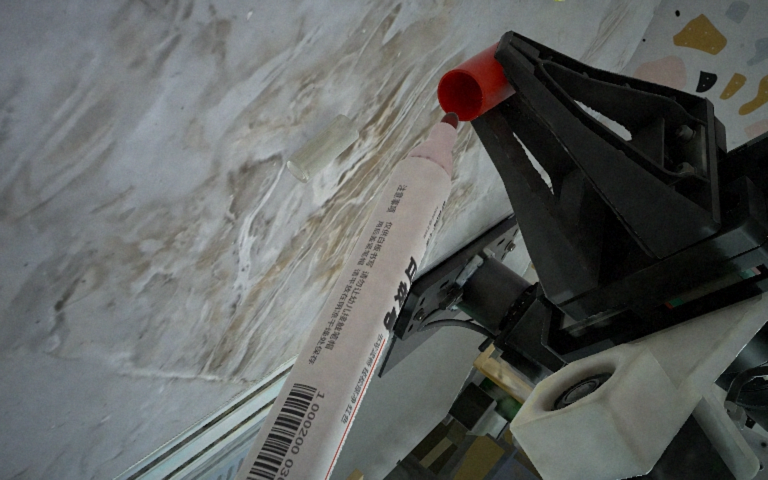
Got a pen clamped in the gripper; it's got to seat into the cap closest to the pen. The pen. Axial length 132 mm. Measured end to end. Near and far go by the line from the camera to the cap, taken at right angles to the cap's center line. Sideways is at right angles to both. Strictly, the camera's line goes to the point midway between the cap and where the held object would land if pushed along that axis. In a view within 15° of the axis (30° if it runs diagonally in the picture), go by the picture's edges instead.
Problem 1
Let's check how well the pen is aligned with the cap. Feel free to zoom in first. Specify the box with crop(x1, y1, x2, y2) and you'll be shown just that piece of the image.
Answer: crop(390, 40, 530, 180)
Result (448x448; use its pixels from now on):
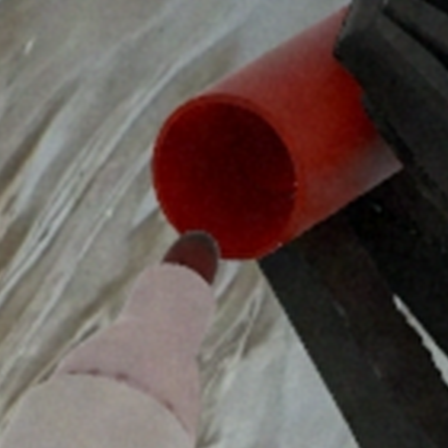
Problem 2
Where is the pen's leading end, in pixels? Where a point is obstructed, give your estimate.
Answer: (203, 237)
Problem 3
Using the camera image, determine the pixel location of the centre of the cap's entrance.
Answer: (225, 179)
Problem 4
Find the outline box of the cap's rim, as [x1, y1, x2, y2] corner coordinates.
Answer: [160, 105, 293, 250]
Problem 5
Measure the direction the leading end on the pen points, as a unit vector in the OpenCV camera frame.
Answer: [0.35, -0.74, 0.57]
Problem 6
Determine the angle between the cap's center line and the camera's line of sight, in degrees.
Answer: 31.8°
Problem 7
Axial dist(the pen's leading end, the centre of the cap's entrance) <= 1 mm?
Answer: no
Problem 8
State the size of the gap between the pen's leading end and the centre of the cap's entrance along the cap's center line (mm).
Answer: 9.5 mm
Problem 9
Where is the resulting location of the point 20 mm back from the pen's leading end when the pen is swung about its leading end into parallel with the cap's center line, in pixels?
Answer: (89, 315)
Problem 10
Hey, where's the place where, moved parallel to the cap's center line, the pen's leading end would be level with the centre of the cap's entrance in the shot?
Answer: (251, 204)
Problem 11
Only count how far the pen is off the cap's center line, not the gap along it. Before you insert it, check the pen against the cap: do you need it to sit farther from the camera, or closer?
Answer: Farther
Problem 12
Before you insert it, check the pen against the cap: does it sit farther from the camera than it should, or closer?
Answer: Closer
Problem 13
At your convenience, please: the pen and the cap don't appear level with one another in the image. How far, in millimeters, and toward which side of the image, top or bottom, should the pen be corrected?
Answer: Toward the top, 3.2 mm
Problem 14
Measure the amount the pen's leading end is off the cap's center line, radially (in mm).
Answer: 3.3 mm
